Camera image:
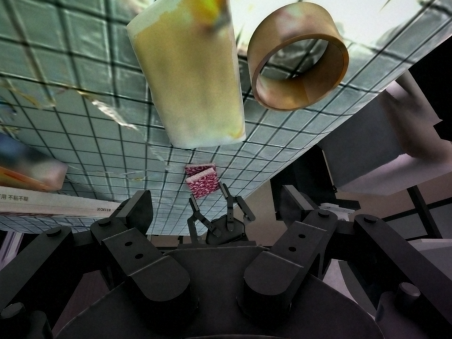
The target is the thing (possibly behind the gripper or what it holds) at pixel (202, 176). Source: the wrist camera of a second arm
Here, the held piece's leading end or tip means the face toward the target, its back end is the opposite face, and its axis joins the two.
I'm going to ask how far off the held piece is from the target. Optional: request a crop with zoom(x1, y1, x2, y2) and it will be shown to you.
zoom(150, 130, 250, 230)
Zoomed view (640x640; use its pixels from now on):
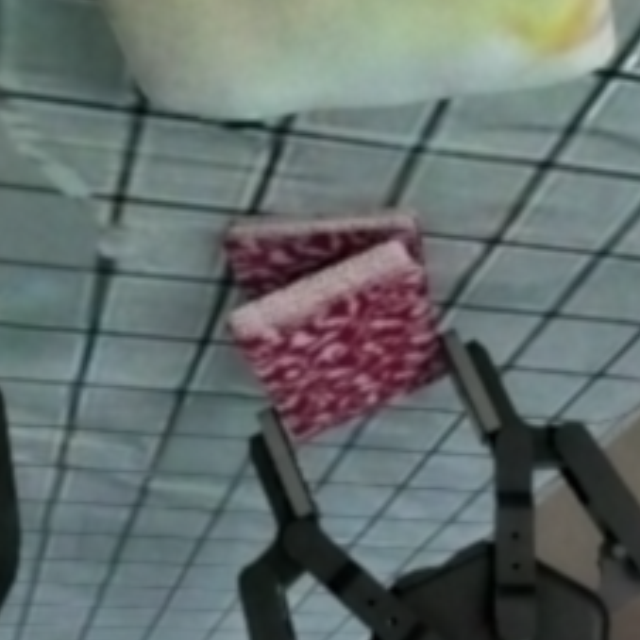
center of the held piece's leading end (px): [338, 336]
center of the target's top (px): [337, 296]
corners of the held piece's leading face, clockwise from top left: [220, 316], [401, 236], [436, 352], [285, 421]
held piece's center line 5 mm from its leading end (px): [344, 348]
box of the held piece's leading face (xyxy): [220, 236, 436, 421]
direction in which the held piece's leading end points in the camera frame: [-0.41, -0.79, 0.45]
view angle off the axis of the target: 64 degrees
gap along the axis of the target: 14.1 mm
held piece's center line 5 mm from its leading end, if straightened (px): [338, 350]
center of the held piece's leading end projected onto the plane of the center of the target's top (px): [338, 296]
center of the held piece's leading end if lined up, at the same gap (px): [337, 335]
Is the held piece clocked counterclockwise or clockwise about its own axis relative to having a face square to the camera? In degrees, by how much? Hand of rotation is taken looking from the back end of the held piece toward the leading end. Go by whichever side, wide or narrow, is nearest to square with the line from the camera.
0 degrees
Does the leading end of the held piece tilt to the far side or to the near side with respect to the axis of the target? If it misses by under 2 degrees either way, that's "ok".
far side
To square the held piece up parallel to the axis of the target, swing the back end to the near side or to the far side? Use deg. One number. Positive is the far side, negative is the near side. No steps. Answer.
+4
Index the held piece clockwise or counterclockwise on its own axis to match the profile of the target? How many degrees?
clockwise, 2 degrees
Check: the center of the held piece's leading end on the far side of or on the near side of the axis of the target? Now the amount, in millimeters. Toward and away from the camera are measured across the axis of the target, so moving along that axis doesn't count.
far side, 0.2 mm
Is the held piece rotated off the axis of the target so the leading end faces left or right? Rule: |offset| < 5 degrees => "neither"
left
